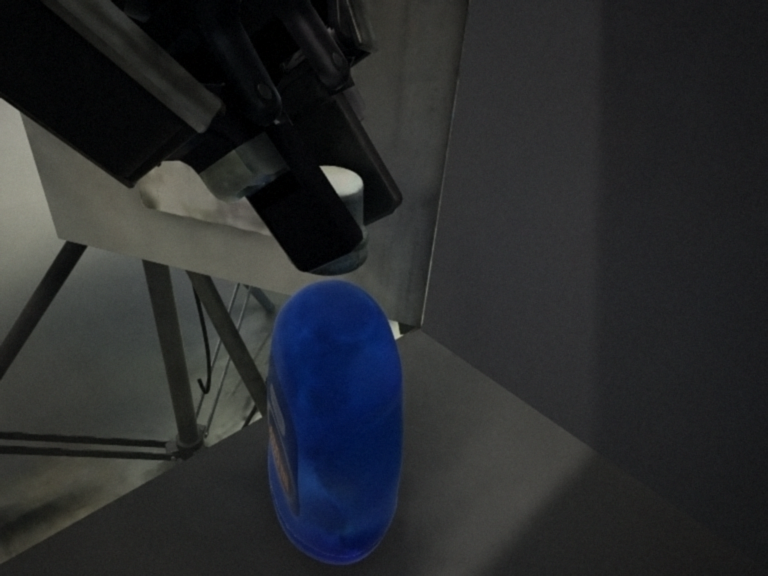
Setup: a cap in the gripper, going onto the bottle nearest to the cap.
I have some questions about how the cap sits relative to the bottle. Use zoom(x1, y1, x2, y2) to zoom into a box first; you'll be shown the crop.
zoom(240, 180, 430, 370)
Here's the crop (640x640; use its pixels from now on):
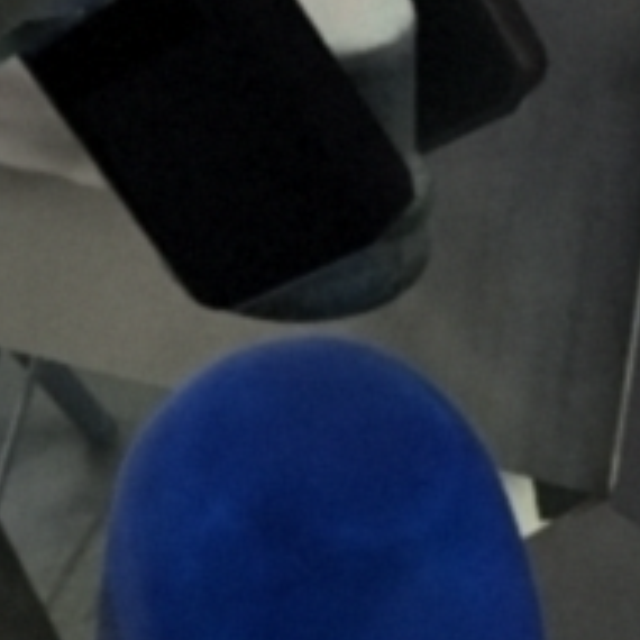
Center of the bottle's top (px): (323, 389)
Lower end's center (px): (293, 243)
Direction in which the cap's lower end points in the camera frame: [-0.09, 0.79, 0.60]
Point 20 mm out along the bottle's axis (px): (330, 212)
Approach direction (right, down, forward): [-0.08, 0.80, 0.59]
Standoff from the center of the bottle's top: 14.8 mm
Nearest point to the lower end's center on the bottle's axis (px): (328, 260)
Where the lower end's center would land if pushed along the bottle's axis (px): (290, 372)
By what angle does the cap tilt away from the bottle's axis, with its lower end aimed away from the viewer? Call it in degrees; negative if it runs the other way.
1.1
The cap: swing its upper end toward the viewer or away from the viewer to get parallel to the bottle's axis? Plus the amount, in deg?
1.1° away
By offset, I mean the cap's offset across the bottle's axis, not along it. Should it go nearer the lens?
Yes
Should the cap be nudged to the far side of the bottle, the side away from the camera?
No
